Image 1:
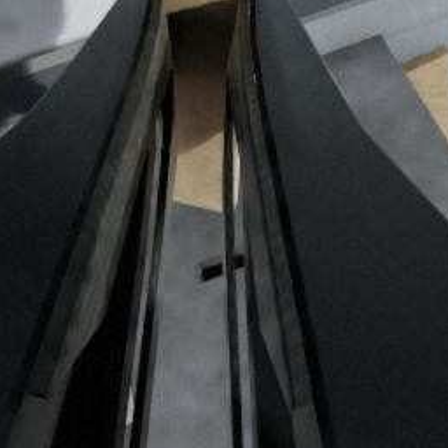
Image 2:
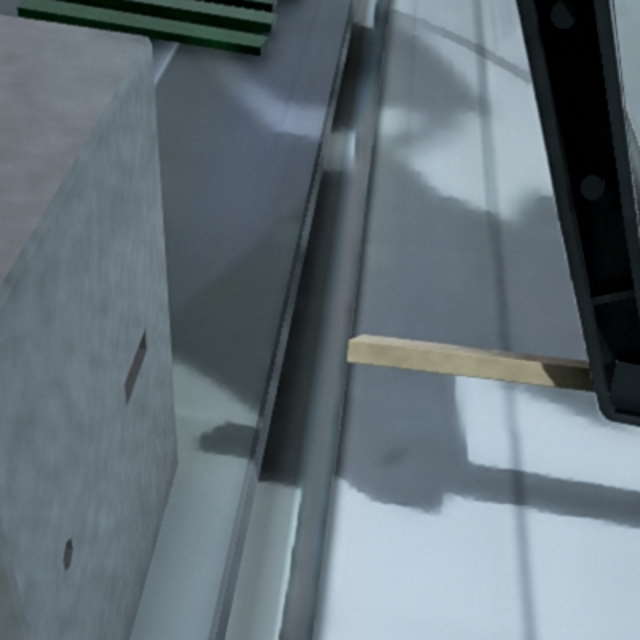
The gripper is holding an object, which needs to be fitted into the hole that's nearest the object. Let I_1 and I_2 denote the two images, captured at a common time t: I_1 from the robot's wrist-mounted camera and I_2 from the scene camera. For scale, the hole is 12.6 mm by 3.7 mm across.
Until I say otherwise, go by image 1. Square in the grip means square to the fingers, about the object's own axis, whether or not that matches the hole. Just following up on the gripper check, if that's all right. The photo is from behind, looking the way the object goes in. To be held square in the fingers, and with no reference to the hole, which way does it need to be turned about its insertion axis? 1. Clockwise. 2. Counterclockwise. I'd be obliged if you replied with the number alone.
2
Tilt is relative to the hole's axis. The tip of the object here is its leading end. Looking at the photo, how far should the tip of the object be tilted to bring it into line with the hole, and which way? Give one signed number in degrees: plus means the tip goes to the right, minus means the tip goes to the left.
10°
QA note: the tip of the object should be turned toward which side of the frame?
Right
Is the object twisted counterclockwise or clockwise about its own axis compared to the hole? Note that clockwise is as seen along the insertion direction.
Clockwise
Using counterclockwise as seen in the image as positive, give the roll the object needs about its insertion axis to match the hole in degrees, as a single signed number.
31
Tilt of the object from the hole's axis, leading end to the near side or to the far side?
Far side
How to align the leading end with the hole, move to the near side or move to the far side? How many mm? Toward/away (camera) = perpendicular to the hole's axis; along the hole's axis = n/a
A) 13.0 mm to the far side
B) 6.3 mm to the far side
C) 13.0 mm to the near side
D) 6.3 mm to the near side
B
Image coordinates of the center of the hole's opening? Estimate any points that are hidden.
(231, 260)
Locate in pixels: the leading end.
(200, 199)
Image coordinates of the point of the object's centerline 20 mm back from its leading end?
(199, 125)
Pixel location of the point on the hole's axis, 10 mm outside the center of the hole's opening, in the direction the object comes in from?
(220, 229)
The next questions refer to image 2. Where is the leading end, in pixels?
(352, 347)
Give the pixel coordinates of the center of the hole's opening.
(136, 366)
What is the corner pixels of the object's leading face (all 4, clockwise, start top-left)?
(342, 339), (362, 334), (360, 355), (340, 361)
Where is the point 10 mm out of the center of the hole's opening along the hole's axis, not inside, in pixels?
(210, 374)
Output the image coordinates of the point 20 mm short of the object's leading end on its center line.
(495, 364)
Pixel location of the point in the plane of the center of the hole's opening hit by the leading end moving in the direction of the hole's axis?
(134, 323)
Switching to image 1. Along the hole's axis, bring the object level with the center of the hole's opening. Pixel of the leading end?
(236, 296)
